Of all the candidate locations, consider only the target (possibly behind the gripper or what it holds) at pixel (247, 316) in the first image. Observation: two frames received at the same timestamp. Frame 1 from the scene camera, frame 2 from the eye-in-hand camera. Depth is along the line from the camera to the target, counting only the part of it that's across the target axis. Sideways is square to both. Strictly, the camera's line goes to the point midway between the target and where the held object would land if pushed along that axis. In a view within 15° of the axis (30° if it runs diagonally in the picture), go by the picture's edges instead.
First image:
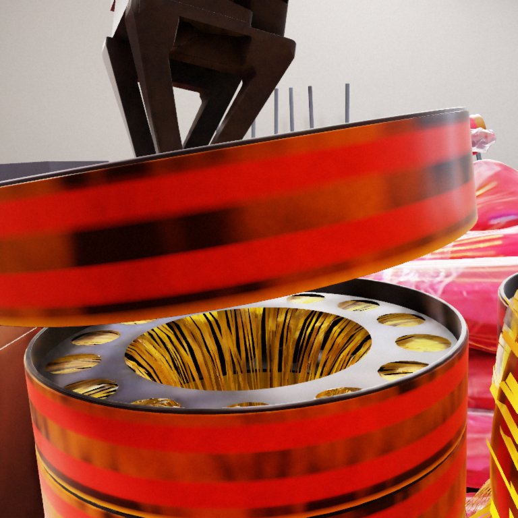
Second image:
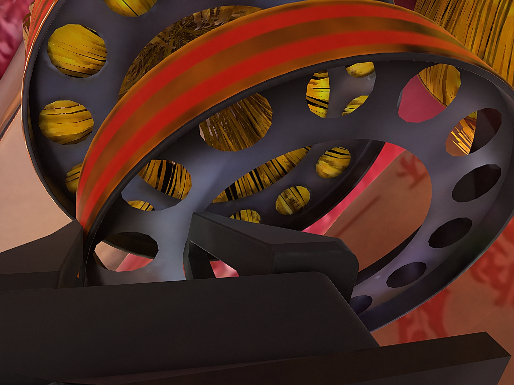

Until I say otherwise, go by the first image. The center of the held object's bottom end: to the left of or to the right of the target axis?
Left
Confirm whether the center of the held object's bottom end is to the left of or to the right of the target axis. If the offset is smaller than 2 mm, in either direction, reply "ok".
Left
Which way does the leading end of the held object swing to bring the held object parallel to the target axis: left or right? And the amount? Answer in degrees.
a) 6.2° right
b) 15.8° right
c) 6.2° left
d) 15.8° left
c
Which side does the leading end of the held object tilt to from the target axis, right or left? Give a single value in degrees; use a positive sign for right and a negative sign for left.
6.2
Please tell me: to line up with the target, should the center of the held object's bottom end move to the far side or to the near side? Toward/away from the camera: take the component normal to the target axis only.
Far side
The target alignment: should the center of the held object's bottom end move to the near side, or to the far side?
Far side
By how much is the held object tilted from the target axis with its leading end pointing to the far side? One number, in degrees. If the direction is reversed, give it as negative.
0.8
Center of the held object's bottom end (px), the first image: (223, 243)
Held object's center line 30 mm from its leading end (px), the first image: (208, 157)
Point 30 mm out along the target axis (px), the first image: (242, 242)
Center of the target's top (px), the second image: (235, 129)
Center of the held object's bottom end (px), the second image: (292, 200)
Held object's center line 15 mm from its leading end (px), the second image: (305, 227)
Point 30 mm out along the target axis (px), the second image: (257, 169)
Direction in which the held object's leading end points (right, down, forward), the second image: [-0.27, -0.70, 0.67]
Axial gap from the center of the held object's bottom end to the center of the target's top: 33.3 mm
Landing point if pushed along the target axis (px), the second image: (265, 155)
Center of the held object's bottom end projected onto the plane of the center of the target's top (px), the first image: (229, 334)
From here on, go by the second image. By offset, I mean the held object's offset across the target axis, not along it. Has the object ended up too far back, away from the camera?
Yes
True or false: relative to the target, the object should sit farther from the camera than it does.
False
